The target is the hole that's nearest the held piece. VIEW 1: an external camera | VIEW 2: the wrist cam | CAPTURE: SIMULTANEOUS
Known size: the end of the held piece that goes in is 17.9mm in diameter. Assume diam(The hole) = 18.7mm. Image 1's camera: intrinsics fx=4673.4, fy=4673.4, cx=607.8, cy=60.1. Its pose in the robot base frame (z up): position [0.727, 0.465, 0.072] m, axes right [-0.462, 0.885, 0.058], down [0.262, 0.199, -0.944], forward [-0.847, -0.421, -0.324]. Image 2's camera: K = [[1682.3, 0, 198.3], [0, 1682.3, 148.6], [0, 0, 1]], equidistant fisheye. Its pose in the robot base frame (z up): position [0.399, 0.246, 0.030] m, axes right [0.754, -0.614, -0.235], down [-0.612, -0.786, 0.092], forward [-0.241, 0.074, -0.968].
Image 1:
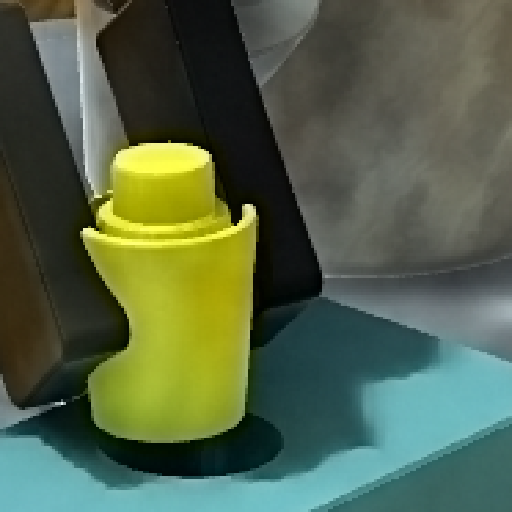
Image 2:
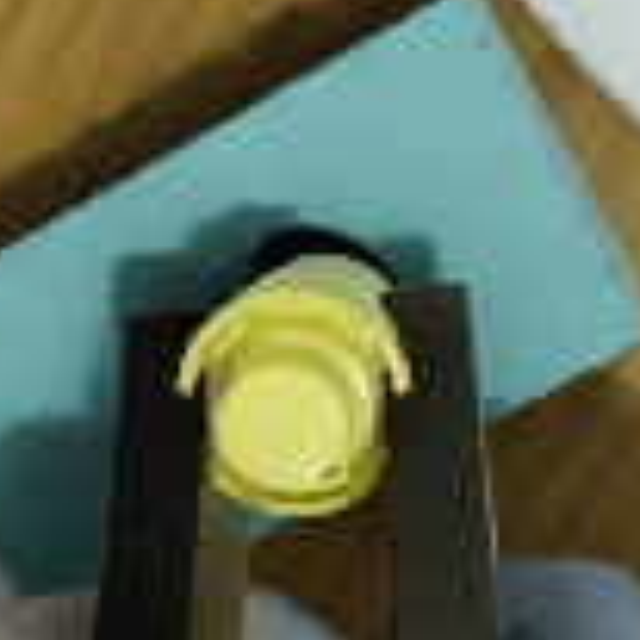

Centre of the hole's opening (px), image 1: (189, 439)
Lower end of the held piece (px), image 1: (168, 415)
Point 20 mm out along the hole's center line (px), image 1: (195, 254)
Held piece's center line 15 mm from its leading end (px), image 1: (165, 274)
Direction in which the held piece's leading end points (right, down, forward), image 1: [0.00, 0.95, 0.30]
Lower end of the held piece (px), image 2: (326, 338)
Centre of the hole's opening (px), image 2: (307, 327)
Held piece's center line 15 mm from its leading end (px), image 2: (303, 383)
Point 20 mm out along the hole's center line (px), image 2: (264, 376)
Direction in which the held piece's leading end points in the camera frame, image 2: [0.20, -0.14, 0.97]
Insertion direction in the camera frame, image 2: [0.23, -0.09, 0.97]
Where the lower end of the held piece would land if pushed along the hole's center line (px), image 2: (331, 331)
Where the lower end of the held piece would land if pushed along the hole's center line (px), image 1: (167, 440)
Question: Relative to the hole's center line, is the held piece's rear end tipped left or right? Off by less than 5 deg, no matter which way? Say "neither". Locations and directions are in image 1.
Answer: neither
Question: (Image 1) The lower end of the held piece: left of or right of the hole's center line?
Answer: Left
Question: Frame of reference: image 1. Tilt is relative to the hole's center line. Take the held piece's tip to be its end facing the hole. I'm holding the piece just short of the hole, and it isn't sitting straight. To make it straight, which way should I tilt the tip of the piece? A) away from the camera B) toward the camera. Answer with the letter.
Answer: A
